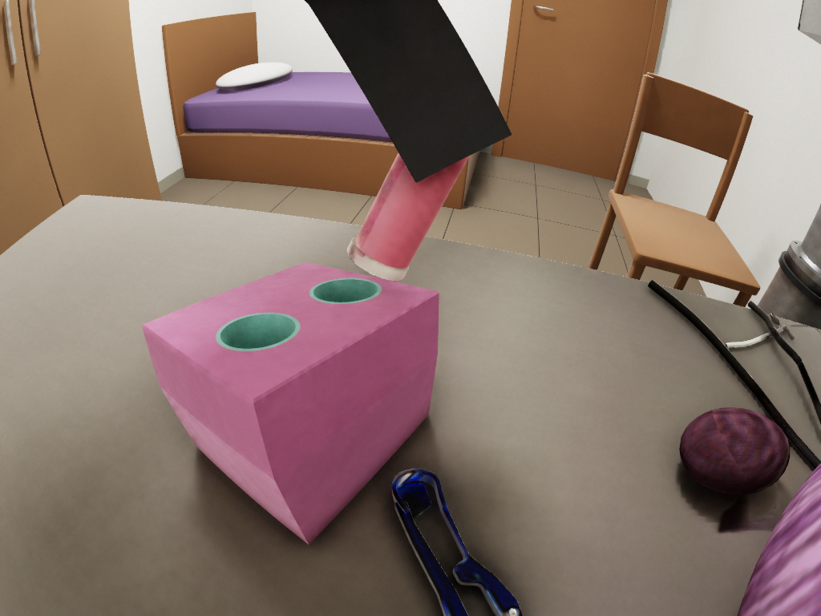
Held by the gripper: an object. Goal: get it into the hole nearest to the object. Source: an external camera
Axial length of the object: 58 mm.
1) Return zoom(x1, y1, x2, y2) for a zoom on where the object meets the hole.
zoom(240, 140, 480, 380)
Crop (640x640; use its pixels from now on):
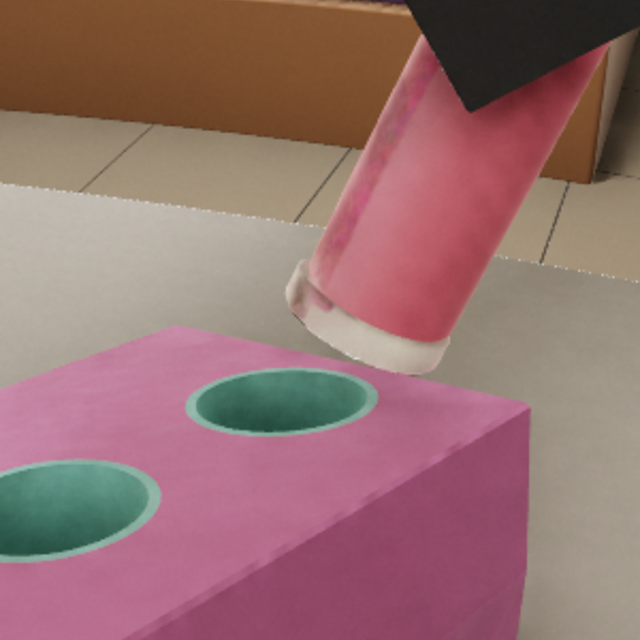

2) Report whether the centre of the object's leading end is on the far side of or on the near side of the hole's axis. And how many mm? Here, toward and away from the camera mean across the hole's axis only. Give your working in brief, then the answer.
Leading end at (360, 328), hole at (281, 399)
Gap along the axis ≈ 10.5 mm
Pushed straight in, it lands at (363, 407)
Its miss has a component of 12.8 px to the near side
Scale that way ≈ 2.74 px/mm
Offset = 12.8 / 2.74 = 4.7 mm
So: 4.7 mm to the near side

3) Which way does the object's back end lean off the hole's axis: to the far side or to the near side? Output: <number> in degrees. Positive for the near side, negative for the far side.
+7

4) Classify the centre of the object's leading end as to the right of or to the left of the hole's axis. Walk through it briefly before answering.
Leading end at (360, 328), hole at (281, 399)
Gap along the axis ≈ 10.5 mm
Pushed straight in, it lands at (363, 407)
Its miss has a component of 81.6 px right
Scale that way ≈ 7.69 px/mm
Offset = 81.6 / 7.69 = 10.6 mm
So: Right

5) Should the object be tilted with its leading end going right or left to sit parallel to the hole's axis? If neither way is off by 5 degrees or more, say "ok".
Right

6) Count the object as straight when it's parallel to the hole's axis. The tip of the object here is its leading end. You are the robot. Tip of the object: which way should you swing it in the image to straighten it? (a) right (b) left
a
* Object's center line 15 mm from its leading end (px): (413, 224)
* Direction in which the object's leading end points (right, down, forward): [-0.45, 0.80, 0.39]
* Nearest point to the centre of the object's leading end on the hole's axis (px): (276, 322)
